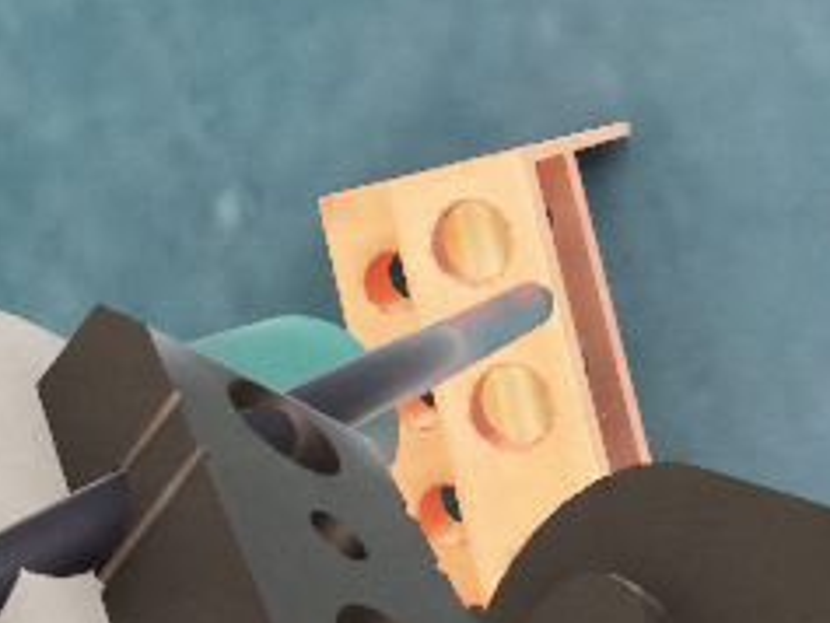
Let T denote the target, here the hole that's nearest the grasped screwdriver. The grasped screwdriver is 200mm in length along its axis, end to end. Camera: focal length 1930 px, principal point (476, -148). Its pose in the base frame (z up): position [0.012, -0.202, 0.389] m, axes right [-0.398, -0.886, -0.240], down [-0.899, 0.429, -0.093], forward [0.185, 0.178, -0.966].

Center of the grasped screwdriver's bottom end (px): (546, 296)
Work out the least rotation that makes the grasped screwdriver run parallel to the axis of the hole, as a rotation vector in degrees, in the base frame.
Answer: [1, -1, 0]
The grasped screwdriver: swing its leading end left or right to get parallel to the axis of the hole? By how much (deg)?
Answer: 1° left
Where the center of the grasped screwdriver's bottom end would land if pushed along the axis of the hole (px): (599, 263)
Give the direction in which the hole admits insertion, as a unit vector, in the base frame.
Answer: [0.00, 0.00, -1.00]
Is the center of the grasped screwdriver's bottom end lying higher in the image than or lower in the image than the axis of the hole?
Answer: Lower
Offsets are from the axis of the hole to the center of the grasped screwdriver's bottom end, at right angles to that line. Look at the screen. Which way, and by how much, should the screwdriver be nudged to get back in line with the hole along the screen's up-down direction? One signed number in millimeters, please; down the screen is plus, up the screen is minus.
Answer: -2.5 mm
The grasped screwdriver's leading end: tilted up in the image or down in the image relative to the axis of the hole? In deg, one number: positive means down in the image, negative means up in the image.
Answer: 1
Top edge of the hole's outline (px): (470, 200)
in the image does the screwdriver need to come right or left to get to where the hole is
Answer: left
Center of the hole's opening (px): (470, 242)
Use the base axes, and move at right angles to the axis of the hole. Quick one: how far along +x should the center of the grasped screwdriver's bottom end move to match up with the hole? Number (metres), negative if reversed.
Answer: 0.0104
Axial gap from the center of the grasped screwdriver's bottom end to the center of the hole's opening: 0.0386 m
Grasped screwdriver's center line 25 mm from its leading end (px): (499, 320)
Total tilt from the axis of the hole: 1°
